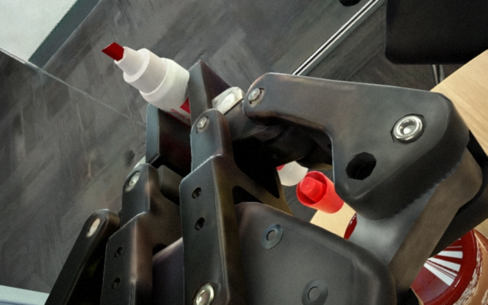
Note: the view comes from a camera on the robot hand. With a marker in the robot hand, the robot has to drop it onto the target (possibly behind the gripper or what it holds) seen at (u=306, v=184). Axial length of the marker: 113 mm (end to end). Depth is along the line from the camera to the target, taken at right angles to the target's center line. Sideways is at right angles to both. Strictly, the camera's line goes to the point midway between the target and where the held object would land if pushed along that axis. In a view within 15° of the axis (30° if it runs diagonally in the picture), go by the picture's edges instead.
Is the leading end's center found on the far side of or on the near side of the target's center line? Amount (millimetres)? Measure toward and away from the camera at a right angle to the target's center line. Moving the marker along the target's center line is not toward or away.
far side, 1.6 mm
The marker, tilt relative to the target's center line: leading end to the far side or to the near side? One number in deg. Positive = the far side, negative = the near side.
1
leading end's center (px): (292, 168)
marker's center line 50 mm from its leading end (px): (229, 126)
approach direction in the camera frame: [0.61, 0.37, 0.70]
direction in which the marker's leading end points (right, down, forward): [0.60, 0.37, 0.71]
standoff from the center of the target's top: 14.3 mm
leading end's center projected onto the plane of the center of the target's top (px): (307, 178)
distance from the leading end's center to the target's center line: 3.4 mm
